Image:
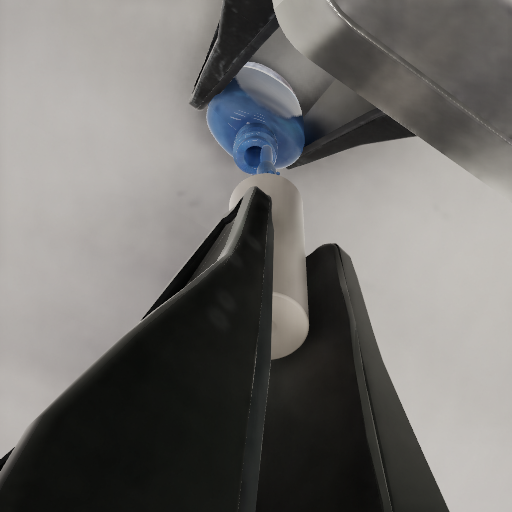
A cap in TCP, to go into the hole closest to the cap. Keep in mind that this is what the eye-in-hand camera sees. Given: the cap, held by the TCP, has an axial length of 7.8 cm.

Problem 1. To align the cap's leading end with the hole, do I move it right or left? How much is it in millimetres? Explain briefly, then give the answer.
Leading end at [266, 147], hole at [255, 156]
Gap along the axis ≈ 1.7 mm
Pushed straight in, it lands at [266, 144]
Its miss has a component of 11.0 px right
Scale that way ≈ 3.6 px/mm
Offset = 11.0 / 3.6 = 3.1 mm
So: left, 3.1 mm

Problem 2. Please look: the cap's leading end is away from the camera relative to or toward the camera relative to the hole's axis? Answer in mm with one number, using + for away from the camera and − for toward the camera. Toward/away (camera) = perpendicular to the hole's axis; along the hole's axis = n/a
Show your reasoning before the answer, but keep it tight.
Leading end at [266, 147], hole at [255, 156]
Gap along the axis ≈ 1.7 mm
Pushed straight in, it lands at [266, 144]
Its miss has a component of 12.2 px toward the camera
Scale that way ≈ 3.36 px/mm
Offset = 12.2 / 3.36 = 3.6 mm
So: -3.6

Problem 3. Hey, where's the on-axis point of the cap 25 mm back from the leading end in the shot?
[266, 188]

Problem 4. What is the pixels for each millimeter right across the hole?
3.6

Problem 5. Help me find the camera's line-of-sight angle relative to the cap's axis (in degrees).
23°

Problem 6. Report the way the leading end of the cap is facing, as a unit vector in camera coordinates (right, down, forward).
[0.02, -0.54, 0.84]
